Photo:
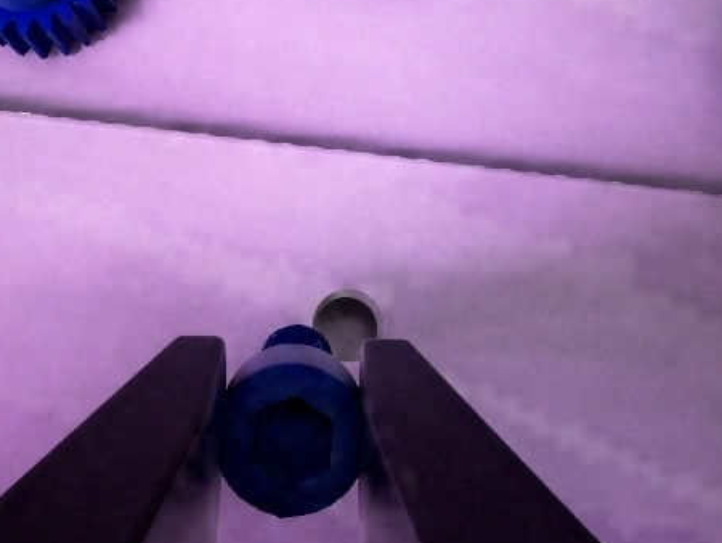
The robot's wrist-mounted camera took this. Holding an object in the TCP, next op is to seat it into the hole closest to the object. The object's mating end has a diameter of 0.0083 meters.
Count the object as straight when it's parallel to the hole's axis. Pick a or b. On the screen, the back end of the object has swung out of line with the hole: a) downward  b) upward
a
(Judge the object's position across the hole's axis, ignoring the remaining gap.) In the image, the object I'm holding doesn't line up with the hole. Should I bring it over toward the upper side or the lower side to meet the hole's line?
upper
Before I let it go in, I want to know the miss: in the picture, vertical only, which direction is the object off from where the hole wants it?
Down
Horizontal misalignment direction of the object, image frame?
left
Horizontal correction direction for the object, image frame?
right
